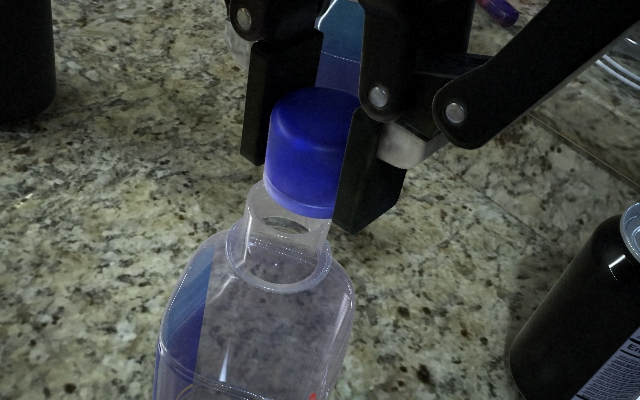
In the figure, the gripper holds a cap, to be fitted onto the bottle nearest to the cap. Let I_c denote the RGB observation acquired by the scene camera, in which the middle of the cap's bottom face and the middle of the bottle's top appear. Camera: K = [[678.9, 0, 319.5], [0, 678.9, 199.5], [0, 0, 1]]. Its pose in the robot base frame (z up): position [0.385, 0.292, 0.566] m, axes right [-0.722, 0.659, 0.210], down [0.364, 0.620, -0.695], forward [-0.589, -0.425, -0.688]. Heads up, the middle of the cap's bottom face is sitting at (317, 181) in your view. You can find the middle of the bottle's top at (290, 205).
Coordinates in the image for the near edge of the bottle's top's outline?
(281, 237)

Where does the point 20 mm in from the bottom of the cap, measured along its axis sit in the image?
(326, 124)

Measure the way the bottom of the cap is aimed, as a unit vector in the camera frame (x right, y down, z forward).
[-0.13, 0.73, 0.67]

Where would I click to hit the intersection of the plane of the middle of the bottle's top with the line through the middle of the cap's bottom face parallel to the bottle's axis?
(311, 200)

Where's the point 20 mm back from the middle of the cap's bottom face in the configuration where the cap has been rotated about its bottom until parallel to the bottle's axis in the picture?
(332, 127)

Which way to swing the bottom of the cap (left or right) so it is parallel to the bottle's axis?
Left

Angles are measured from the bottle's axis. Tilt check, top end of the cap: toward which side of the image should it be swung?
Right

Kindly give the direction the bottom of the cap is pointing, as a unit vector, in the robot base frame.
[-0.03, 0.08, -1.00]

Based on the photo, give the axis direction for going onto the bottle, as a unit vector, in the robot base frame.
[0.00, 0.00, -1.00]

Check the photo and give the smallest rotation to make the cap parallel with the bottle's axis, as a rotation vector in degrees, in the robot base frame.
[-5, -2, 0]

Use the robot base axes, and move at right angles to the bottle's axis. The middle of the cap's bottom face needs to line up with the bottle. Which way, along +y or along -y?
-y

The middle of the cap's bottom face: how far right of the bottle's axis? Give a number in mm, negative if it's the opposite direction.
5.5

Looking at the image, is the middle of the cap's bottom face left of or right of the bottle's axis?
Right

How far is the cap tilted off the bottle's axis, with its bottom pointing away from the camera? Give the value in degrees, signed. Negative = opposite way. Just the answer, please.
-1

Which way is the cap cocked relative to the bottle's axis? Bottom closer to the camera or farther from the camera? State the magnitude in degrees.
Closer, 1°

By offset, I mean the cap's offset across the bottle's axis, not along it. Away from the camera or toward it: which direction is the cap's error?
Away from the camera.

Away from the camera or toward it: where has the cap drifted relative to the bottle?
Away from it
